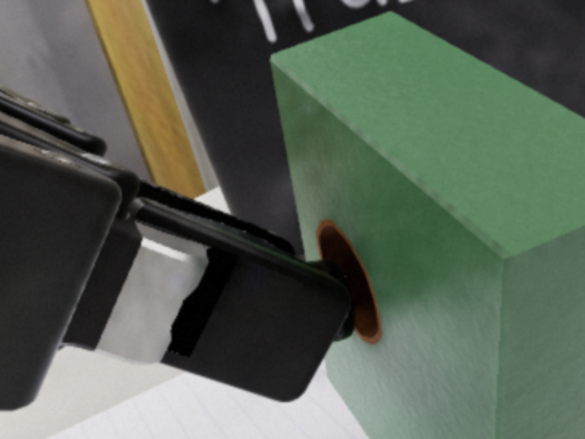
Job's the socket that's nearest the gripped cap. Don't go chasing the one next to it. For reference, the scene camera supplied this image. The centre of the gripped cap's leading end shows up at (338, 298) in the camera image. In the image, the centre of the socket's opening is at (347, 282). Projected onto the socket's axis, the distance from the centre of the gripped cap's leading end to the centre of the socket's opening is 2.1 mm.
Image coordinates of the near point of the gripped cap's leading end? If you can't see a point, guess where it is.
(353, 293)
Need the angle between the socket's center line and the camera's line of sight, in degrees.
73
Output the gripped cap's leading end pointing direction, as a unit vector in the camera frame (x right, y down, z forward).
[0.95, -0.22, 0.23]
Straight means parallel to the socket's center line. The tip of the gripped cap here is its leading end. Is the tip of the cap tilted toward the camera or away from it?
away
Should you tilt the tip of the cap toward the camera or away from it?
toward
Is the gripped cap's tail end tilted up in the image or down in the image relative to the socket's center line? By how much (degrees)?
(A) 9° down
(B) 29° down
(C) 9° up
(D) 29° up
C
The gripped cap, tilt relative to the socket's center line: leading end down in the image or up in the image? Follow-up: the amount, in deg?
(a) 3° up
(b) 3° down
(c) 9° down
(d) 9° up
c
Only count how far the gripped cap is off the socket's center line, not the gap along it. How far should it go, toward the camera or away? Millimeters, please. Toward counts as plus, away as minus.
+1.8 mm
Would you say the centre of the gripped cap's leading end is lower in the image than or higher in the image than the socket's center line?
lower
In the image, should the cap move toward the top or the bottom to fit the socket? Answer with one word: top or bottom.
top
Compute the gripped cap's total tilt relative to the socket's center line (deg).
11
